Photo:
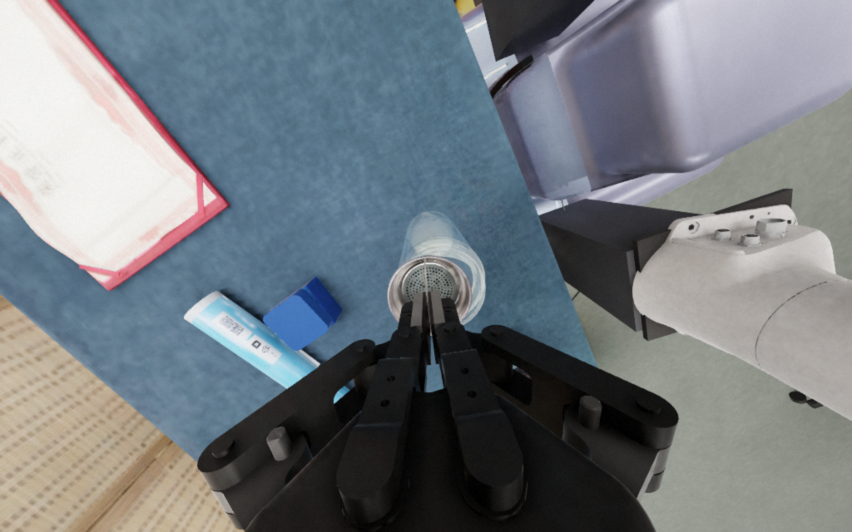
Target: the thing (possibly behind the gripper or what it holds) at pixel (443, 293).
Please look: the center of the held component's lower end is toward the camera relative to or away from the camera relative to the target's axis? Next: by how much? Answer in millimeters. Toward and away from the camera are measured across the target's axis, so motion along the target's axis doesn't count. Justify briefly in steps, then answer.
Leading end at (429, 289), target at (443, 293)
Gap along the axis ≈ 4.4 mm
Pushed straight in, it lands at (429, 286)
Its miss has a component of 8.9 px toward the camera
Scale that way ≈ 1.35 px/mm
Offset = 8.9 / 1.35 = 6.6 mm
So: toward, 6.6 mm
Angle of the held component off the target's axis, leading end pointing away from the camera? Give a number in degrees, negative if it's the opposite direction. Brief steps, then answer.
If it were straight, the held component would be seen about 24° from end-on
It's seen about 19° from end-on
Its back end leans 24 - 19 = 5° toward the camera, so its leading end points away from the camera
So: +5
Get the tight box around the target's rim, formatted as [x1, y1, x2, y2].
[404, 256, 481, 326]
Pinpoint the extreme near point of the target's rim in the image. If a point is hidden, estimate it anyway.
(437, 257)
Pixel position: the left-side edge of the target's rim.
(405, 299)
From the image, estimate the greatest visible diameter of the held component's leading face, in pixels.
65 px
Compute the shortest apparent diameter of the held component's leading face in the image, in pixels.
62 px
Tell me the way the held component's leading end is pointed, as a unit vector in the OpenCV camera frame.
[0.00, -0.24, 0.97]
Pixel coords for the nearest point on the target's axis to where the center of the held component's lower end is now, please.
(443, 296)
